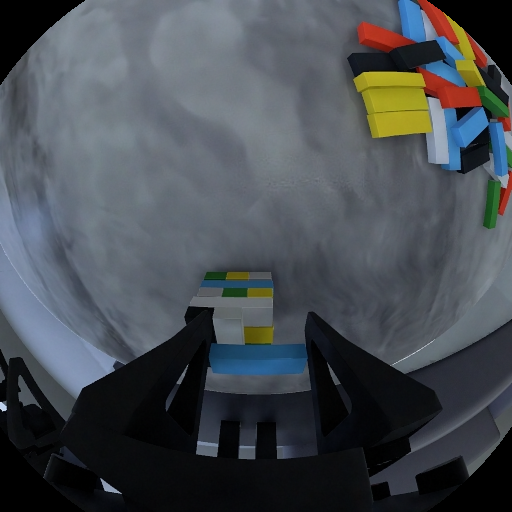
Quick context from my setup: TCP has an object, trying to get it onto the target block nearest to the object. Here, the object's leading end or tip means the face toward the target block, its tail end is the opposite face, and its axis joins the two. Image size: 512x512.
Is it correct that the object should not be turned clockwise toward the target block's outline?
Yes
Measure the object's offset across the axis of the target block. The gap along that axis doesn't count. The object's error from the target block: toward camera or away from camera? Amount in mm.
Toward camera, 8 mm.
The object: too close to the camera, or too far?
Too close
